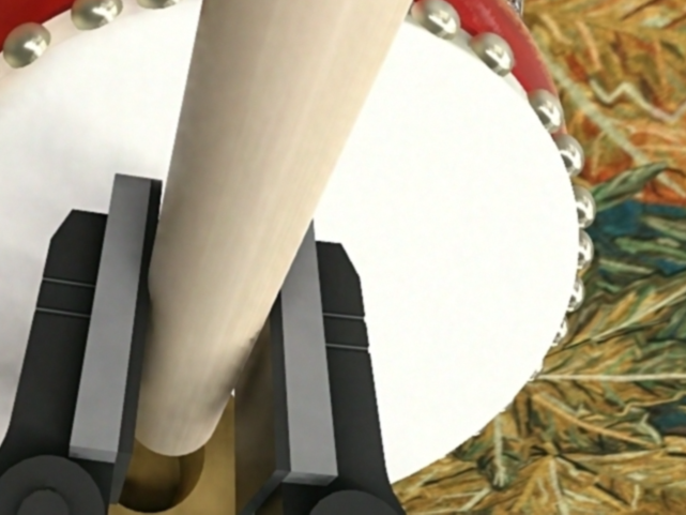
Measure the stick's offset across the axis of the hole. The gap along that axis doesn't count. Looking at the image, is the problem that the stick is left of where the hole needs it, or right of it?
It's right of it.
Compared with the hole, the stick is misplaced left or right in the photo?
Right
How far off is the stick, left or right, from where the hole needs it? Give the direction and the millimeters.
2.0 mm right
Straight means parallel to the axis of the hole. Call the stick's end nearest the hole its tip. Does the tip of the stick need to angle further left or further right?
Further left
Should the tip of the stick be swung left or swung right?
It should be swung left.
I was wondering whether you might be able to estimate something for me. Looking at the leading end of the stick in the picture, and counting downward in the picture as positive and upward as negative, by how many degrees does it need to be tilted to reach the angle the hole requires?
-8°
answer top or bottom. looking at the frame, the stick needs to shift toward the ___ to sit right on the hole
bottom
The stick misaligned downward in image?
No
